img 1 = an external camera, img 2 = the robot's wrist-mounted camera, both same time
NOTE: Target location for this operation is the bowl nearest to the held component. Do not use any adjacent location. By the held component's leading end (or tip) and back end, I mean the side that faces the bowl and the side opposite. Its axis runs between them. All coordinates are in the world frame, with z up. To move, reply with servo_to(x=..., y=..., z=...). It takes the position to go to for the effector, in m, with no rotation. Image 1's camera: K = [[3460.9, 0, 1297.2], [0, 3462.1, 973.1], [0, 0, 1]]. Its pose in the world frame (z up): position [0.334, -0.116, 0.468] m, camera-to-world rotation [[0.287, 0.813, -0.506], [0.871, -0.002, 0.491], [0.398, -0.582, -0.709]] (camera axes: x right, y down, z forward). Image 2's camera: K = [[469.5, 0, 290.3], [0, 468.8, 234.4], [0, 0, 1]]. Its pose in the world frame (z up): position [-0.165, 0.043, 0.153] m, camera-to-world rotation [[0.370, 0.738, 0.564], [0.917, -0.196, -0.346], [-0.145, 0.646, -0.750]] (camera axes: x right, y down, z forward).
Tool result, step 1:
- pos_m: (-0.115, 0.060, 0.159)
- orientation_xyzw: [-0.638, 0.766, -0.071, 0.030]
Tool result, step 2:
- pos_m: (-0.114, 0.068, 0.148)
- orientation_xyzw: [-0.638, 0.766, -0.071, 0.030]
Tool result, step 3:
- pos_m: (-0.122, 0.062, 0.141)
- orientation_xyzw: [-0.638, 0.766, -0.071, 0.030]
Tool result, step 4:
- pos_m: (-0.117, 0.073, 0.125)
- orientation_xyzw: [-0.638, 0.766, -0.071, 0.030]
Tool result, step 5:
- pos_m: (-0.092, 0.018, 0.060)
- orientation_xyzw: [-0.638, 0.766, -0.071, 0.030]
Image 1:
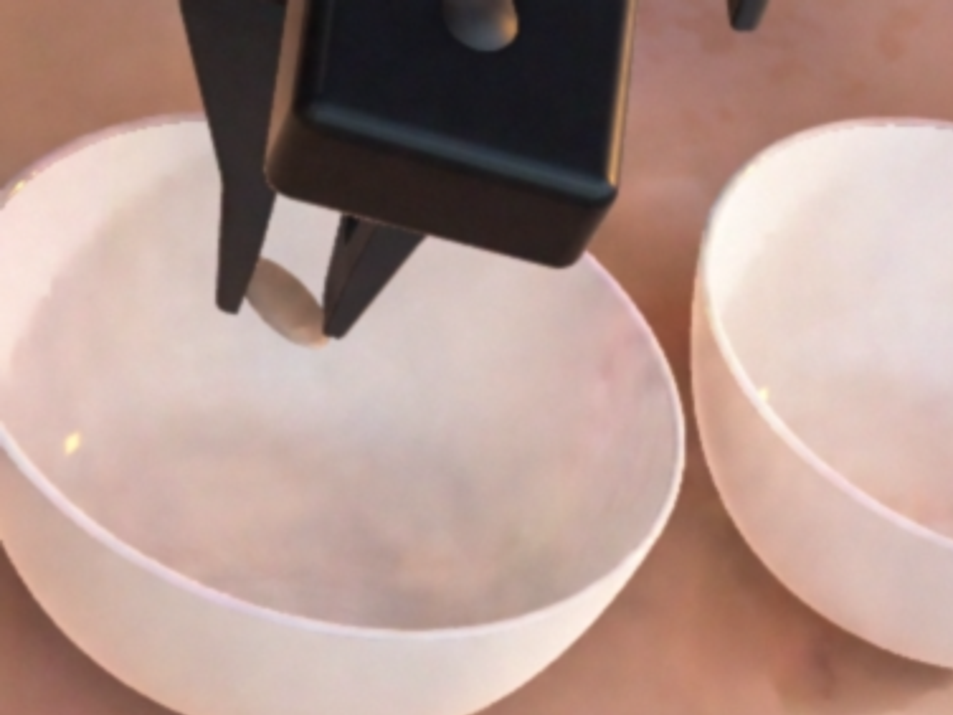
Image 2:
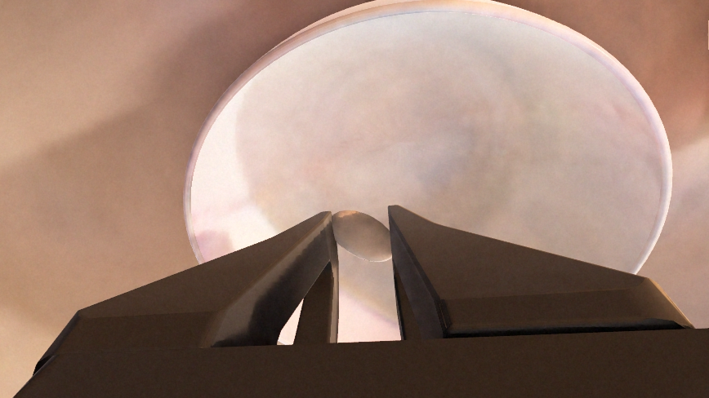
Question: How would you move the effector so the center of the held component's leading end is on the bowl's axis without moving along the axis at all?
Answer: servo_to(x=-0.083, y=0.026, z=0.060)
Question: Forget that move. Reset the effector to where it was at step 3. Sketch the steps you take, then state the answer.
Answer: Now at (-0.092, 0.018, 0.060)
Move by (-0.030, 0.044, 0.081)
x: -0.092 - 0.030 = -0.122
y: 0.018 + 0.044 = 0.062
z: 0.060 + 0.081 = 0.141
So: servo_to(x=-0.122, y=0.062, z=0.141)
